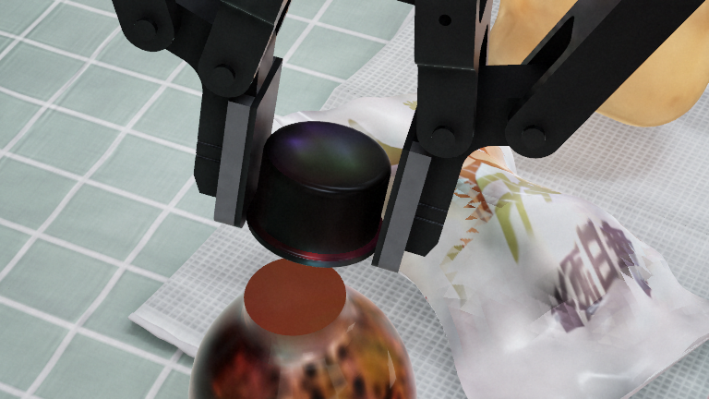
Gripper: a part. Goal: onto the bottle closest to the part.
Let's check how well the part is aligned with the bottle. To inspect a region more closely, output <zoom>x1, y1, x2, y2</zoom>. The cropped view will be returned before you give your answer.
<zoom>210, 80, 520, 390</zoom>
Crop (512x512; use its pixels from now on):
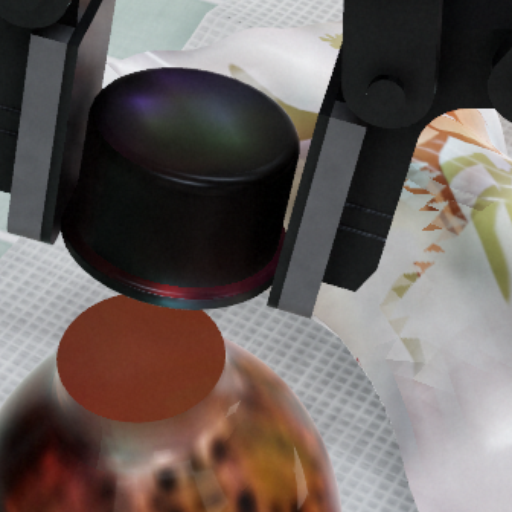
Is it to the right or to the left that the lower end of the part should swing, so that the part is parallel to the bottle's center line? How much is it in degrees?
Right, 12°
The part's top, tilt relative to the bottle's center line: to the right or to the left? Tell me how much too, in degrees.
Right, 12°
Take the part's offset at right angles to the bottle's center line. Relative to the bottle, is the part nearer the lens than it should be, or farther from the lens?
Farther
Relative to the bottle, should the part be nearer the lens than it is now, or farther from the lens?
Nearer
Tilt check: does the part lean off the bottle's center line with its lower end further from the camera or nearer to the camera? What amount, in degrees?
Nearer, 10°
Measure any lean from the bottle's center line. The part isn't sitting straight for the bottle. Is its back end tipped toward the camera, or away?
Away
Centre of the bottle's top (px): [141, 355]
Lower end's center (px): [173, 238]
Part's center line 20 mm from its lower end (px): [195, 125]
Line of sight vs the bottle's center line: 40°
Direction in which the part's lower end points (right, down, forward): [-0.17, 0.81, 0.57]
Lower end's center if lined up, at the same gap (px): [132, 248]
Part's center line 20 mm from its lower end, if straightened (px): [168, 140]
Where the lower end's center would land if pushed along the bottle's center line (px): [180, 345]
